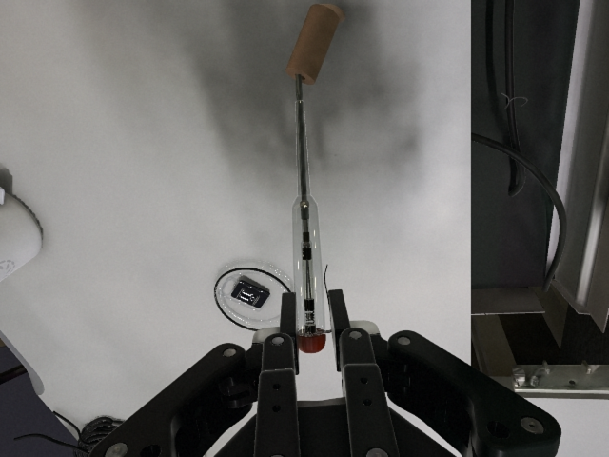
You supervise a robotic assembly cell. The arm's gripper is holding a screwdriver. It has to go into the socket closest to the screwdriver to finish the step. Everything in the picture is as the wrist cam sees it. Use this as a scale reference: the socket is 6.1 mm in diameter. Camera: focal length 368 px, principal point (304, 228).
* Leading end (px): (298, 74)
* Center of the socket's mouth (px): (300, 76)
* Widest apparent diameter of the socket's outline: 12 px
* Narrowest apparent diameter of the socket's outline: 4 px
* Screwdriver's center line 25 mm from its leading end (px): (300, 124)
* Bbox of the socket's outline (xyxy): [294, 73, 305, 79]
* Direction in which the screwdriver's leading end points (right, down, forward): [-0.05, -1.00, -0.02]
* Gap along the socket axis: 2 mm
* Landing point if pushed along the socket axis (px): (299, 70)
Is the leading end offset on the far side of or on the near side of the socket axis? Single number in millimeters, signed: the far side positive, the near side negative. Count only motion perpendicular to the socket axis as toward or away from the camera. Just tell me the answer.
-9
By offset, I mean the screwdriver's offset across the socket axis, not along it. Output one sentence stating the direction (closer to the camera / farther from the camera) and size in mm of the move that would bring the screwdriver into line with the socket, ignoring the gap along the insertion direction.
Move it 9 mm farther from the camera.
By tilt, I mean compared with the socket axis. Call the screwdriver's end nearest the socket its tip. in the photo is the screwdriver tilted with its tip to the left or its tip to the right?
left
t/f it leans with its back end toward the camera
true
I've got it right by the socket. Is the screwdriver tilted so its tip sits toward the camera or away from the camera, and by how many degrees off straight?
Tip away from the camera, 6°
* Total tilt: 25°
